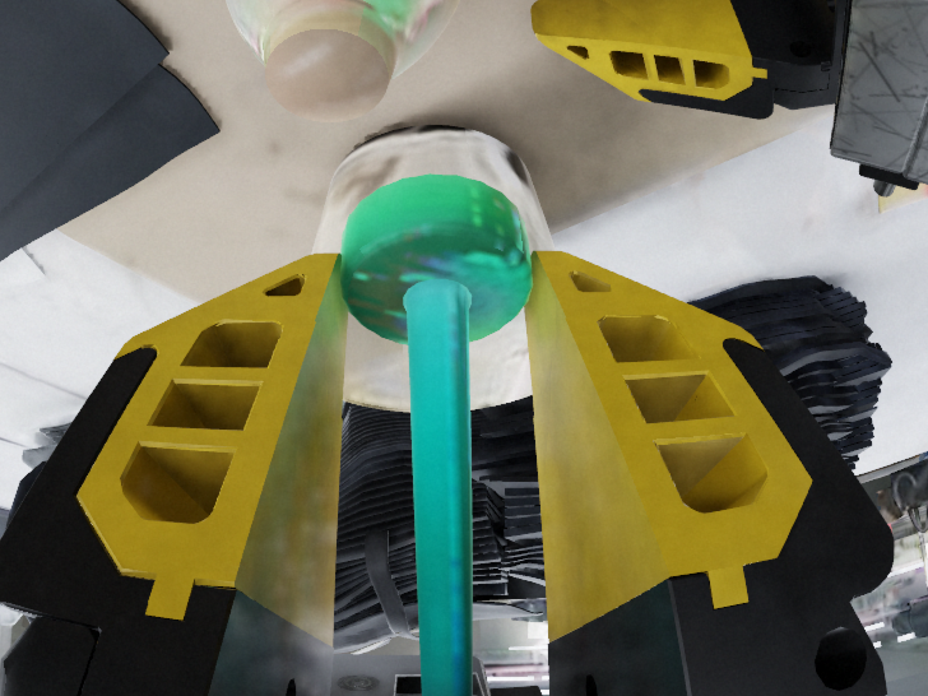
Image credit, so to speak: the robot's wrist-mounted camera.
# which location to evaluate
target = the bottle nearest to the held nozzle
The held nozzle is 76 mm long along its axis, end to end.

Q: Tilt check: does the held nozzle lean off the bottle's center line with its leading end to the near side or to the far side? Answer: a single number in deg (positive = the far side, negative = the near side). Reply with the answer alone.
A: 9
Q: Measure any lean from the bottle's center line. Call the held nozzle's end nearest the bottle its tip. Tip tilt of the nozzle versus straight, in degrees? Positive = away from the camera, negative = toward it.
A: +9°
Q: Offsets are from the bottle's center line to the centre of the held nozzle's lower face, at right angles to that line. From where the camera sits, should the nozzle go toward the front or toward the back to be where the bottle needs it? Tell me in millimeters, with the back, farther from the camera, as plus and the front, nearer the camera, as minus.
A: -9.1 mm
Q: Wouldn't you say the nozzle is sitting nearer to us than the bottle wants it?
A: No
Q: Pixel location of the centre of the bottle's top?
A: (326, 78)
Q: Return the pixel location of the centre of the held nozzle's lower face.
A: (434, 241)
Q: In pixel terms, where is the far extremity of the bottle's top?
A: (328, 123)
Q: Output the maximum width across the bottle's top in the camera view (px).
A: 126 px
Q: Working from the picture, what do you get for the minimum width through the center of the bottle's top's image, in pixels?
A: 95 px
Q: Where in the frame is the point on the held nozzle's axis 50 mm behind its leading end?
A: (447, 527)
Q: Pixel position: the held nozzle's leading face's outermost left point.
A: (342, 238)
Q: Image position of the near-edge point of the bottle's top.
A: (324, 27)
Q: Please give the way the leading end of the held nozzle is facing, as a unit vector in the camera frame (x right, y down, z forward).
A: [-0.02, -0.76, 0.65]
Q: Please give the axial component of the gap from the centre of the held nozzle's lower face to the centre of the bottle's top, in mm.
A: 31.4 mm
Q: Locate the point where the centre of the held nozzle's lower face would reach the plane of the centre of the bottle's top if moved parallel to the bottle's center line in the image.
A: (429, 116)
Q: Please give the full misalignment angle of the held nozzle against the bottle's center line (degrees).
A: 9°
